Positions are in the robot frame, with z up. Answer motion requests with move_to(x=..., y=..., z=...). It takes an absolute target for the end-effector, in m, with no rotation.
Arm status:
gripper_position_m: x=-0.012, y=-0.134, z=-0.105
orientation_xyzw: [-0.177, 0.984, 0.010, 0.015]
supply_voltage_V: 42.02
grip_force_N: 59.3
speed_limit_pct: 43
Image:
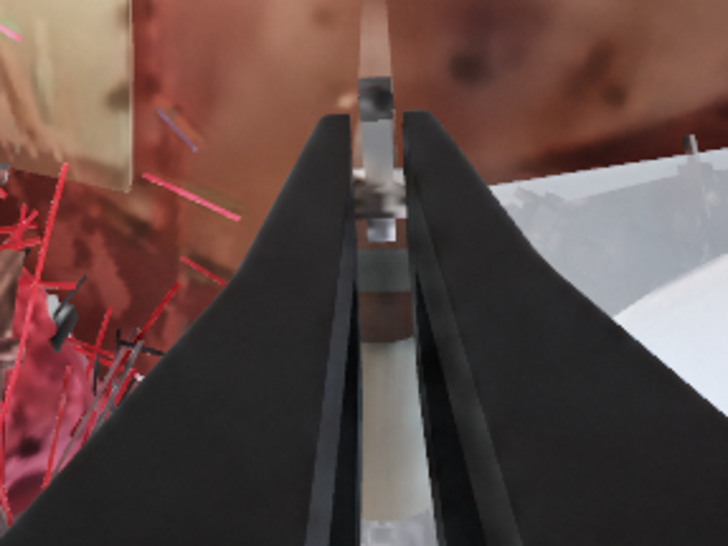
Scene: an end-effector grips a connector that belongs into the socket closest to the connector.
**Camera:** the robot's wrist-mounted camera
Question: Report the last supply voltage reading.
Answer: 42.02 V
